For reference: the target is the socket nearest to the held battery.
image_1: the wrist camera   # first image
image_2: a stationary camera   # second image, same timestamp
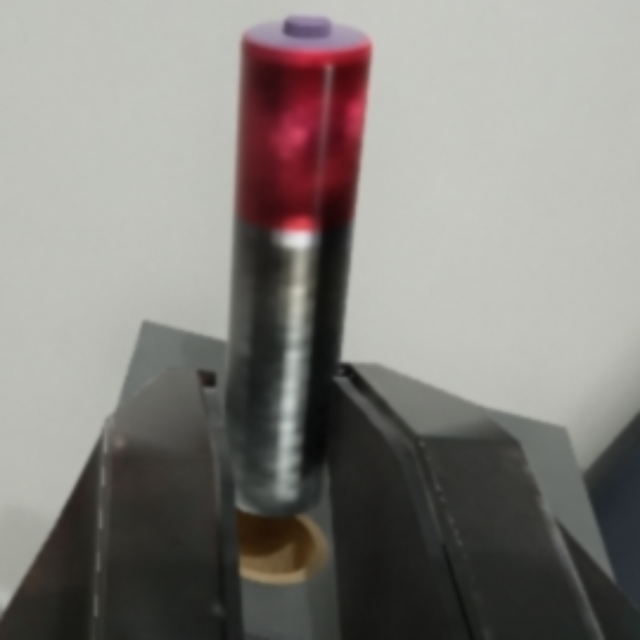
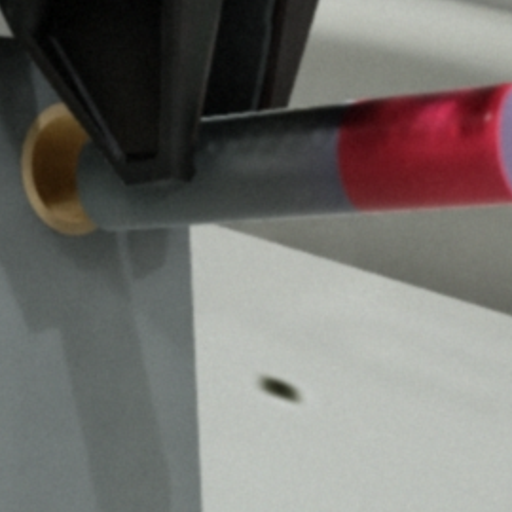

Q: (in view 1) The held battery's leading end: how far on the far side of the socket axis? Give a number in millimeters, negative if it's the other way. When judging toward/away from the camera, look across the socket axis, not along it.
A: 1.6
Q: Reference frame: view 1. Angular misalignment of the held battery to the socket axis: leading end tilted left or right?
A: Right
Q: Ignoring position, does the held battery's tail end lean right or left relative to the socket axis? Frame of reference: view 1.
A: Left
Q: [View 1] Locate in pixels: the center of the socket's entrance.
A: [260, 535]
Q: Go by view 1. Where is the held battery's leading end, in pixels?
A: [273, 491]
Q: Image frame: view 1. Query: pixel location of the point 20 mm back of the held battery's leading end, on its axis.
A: [287, 305]
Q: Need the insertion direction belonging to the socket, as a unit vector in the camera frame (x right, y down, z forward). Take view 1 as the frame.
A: [-0.22, 0.81, 0.54]
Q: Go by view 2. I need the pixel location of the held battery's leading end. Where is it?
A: [100, 180]
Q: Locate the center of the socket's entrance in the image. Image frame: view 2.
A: [72, 168]
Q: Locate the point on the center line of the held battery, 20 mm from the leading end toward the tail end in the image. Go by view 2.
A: [275, 165]
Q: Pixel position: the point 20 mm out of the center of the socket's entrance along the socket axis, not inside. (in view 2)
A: [214, 150]
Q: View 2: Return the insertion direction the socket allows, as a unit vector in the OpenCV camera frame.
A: [-0.57, 0.05, 0.82]
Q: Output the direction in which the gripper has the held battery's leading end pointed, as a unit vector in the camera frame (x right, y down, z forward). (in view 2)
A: [-0.73, 0.05, 0.69]
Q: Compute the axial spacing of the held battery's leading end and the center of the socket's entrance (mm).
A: 4.3
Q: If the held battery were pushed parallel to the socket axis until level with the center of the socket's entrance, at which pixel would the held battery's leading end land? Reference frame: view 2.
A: [72, 184]
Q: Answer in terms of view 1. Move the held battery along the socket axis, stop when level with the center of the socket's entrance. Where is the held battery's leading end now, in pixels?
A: [262, 525]
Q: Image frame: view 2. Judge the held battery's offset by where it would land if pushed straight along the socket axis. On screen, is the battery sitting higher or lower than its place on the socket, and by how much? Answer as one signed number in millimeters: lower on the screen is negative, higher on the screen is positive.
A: -1.6 mm
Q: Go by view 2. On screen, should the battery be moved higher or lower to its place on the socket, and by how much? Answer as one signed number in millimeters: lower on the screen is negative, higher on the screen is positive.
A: +1.6 mm
